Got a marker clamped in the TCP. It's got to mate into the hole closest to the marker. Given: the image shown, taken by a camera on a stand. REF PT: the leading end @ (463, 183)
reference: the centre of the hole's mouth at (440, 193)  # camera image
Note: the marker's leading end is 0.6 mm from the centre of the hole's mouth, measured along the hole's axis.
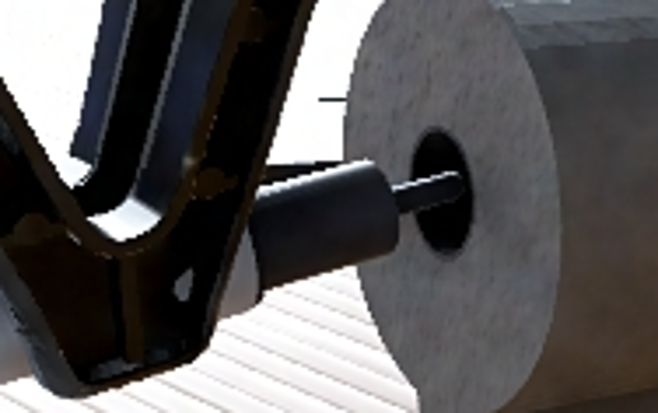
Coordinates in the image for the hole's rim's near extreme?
(471, 189)
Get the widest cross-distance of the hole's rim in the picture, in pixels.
125 px
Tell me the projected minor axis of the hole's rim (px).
60 px
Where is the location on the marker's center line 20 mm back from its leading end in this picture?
(275, 236)
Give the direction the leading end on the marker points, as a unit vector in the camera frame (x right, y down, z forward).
[0.84, -0.19, 0.50]
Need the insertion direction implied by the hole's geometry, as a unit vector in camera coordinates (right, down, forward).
[0.84, -0.03, 0.54]
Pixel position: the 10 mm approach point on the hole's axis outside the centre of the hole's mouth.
(351, 203)
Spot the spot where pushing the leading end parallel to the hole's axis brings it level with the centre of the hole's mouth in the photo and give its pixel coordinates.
(468, 182)
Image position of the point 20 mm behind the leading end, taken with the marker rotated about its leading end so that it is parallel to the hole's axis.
(274, 204)
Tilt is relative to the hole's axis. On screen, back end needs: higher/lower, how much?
Higher, 8°
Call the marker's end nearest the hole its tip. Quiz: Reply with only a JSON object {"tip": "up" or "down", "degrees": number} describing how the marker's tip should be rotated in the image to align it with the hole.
{"tip": "down", "degrees": 8}
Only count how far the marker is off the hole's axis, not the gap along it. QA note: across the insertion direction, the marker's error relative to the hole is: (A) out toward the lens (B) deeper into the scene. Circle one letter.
A
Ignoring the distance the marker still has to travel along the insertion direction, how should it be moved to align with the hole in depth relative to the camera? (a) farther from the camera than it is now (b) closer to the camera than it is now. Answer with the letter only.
a
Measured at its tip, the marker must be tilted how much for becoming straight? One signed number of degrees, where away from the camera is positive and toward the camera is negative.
+3°
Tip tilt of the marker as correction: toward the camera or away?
As correction, the tip should be tilted 3° away from the camera.
